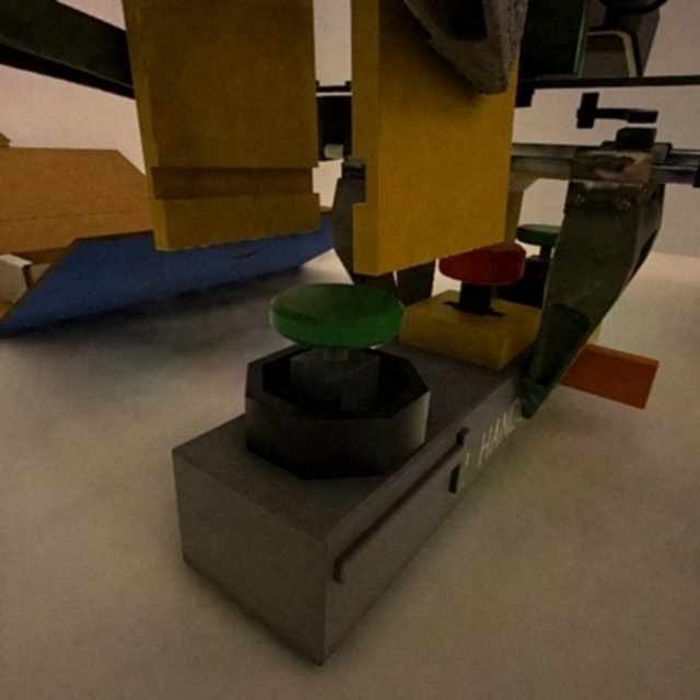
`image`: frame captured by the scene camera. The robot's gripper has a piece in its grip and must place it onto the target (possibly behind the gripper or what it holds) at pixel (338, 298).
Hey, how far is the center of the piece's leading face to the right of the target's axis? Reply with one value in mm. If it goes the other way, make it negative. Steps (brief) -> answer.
Lower end at (332, 245), target at (338, 298)
Gap along the axis ≈ 13.0 mm
Pushed straight on, it lands at (330, 301)
Its miss has a component of 7.5 px left
Scale that way ≈ 4.28 px/mm
Offset = 7.5 / 4.28 = 1.8 mm
Final answer: -1.8

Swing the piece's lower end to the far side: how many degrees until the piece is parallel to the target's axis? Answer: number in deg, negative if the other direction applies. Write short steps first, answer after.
If it were straight, the piece would be seen about 79° from end-on
It's seen about 83° from end-on
Its top leans 83 - 79 = 4° to the far side, so its lower end points to the near side
Final answer: 4

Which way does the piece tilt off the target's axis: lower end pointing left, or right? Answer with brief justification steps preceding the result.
Lower end at (332, 245)
30 mm back along its center line: (328, 94)
If it were straight, that would be at (337, 93)
The difference has a component of 9.0 px left
At about 5.0 px/mm, that's 9.0 / 5.0 = 1.8 mm
Its top leans asin(1.8 / 30) = 3° that way, so its lower end points right
Final answer: right

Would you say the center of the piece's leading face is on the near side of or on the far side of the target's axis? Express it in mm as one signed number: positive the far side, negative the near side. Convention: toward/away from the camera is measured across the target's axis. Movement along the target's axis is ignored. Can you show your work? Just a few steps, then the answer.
Lower end at (332, 245), target at (338, 298)
Gap along the axis ≈ 13.0 mm
Pushed straight on, it lands at (330, 301)
Its miss has a component of 3.3 px to the near side
Scale that way ≈ 1.23 px/mm
Offset = 3.3 / 1.23 = 2.7 mm
Final answer: -2.7

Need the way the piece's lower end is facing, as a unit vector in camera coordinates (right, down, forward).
[0.02, 0.95, 0.32]
